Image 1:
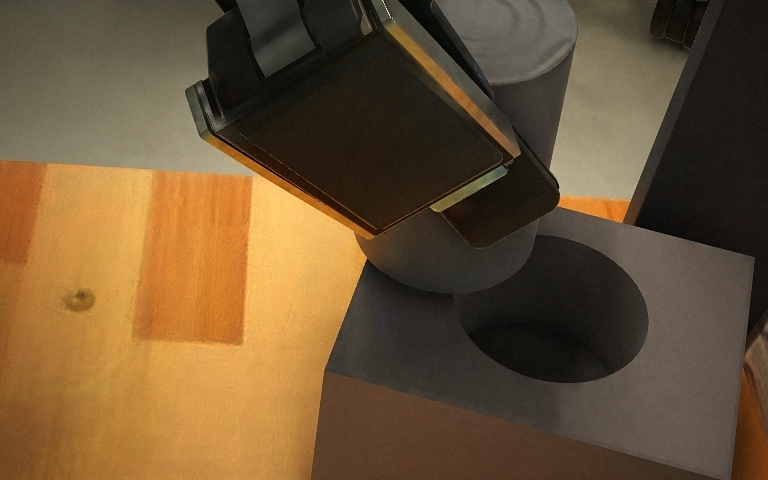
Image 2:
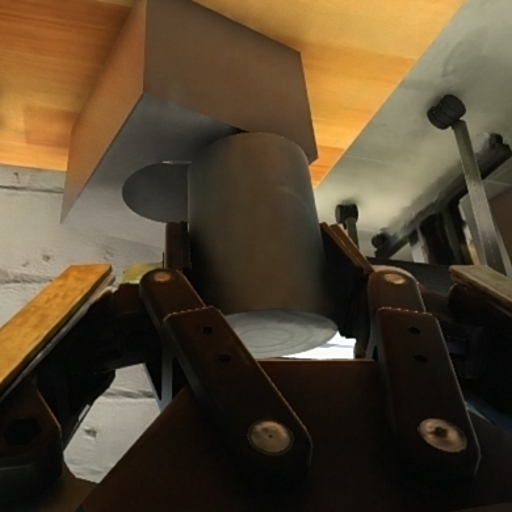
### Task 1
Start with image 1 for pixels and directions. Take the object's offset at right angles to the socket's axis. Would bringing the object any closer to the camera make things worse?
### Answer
No
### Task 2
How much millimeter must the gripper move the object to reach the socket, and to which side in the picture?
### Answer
28.4 mm to the right
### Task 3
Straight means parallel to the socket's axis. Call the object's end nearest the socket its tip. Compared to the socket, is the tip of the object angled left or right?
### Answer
Right.
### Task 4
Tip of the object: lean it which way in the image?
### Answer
Left
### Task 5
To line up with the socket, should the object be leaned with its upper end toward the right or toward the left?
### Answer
Its upper end should be leaned toward the right.
